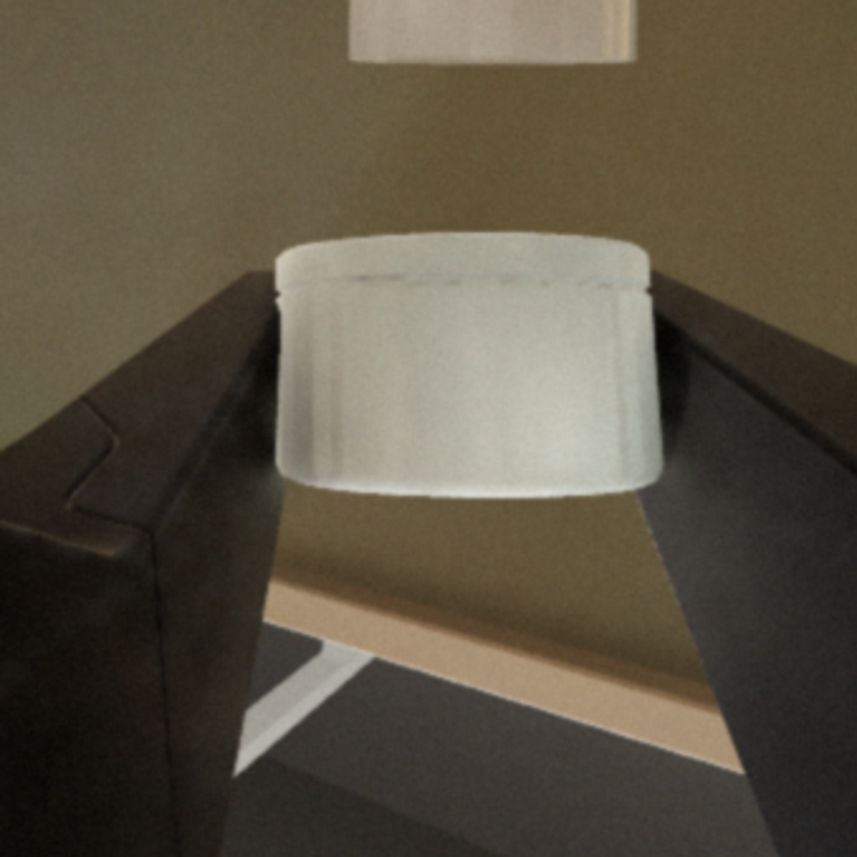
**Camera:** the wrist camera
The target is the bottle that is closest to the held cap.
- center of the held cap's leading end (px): [457, 255]
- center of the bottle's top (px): [489, 61]
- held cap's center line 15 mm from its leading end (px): [463, 429]
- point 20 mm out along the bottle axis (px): [486, 286]
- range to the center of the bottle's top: 9.9 cm
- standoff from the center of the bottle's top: 17 mm
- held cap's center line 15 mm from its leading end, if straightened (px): [455, 422]
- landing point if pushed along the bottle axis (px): [459, 61]
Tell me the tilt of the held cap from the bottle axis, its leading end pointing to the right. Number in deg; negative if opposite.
-3
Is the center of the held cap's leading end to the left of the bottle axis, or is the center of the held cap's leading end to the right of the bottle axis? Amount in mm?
left, 3 mm
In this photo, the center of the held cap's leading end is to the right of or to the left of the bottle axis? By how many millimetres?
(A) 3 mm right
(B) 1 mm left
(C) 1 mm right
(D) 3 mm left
D
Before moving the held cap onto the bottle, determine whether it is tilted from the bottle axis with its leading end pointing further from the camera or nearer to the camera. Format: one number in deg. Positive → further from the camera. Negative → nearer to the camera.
+14
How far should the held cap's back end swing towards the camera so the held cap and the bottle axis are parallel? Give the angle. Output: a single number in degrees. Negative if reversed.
-14
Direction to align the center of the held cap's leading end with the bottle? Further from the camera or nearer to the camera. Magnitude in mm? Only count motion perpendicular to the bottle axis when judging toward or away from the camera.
Hard to tell from this view: probably between 9 mm nearer and 18 mm further. A closer look or another angle would help.
